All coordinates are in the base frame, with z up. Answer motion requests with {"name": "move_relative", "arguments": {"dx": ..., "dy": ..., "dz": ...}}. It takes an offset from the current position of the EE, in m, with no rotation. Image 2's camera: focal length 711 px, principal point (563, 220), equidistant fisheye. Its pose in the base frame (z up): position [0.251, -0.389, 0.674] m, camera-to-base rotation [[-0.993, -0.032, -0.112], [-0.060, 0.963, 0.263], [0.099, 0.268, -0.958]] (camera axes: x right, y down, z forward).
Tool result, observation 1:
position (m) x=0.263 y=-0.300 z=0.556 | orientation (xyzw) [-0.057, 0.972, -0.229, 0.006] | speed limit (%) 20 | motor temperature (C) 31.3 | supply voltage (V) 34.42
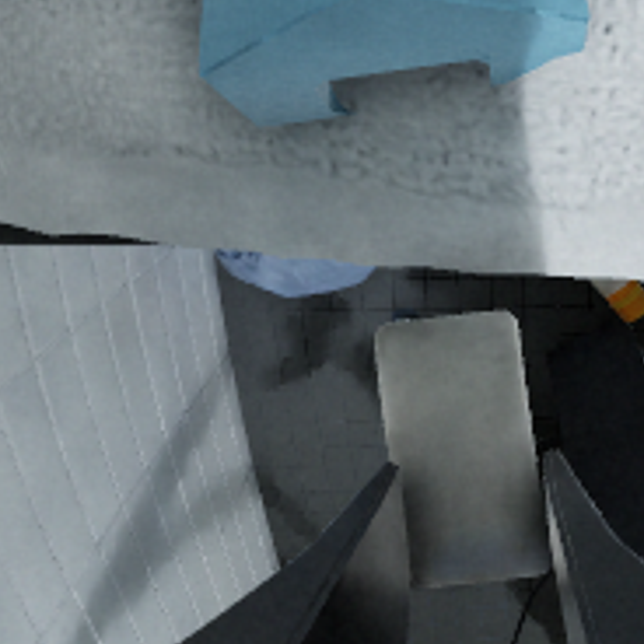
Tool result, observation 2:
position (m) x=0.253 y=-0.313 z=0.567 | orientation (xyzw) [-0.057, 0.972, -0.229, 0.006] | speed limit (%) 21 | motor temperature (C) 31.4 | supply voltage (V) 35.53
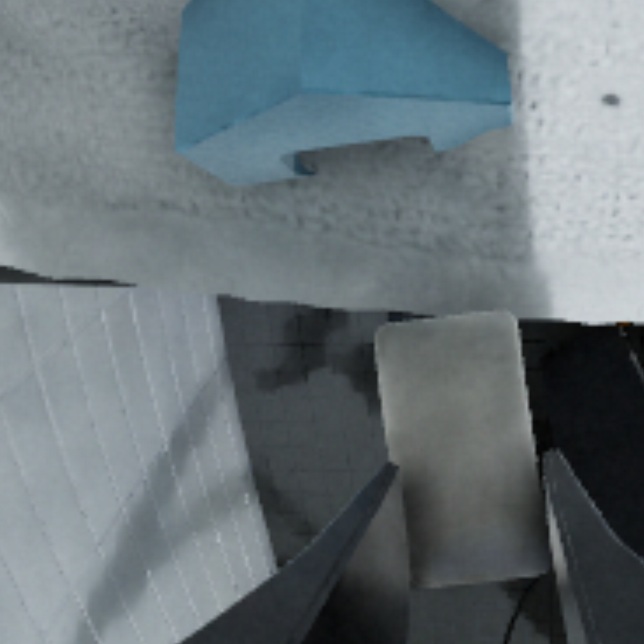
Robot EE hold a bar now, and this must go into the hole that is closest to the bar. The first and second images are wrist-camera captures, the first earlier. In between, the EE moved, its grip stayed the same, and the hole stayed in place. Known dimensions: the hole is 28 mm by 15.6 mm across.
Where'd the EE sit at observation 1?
x=0.263 y=-0.300 z=0.556
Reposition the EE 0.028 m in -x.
{"name": "move_relative", "arguments": {"dx": -0.028, "dy": 0.000, "dz": 0.000}}
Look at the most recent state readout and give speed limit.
21%
